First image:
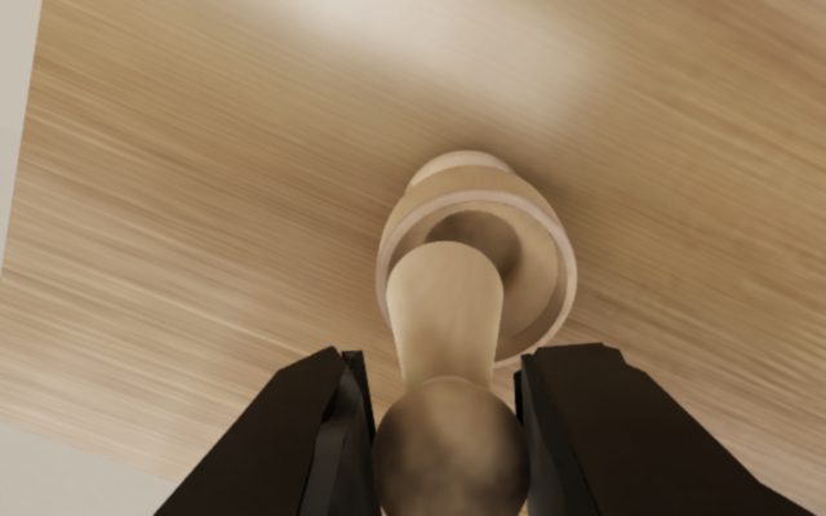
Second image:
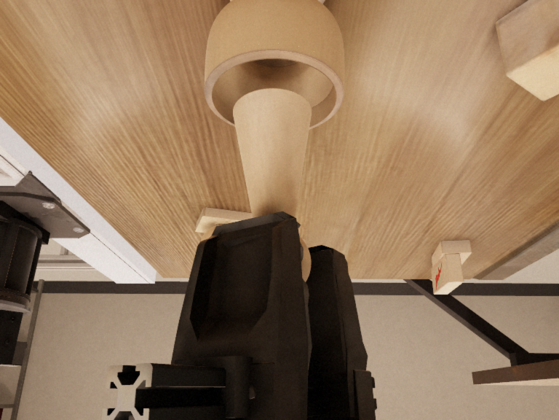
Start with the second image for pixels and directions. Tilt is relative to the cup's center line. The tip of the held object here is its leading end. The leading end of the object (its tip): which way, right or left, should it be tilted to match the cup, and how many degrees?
Right, 2°
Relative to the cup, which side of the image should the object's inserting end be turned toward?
Right
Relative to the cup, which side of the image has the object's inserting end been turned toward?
Left
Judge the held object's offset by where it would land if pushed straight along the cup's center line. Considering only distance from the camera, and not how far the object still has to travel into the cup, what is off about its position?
It is too close to the camera
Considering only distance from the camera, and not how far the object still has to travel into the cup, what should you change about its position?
Move it farther from the camera
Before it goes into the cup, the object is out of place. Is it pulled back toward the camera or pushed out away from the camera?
Pulled back
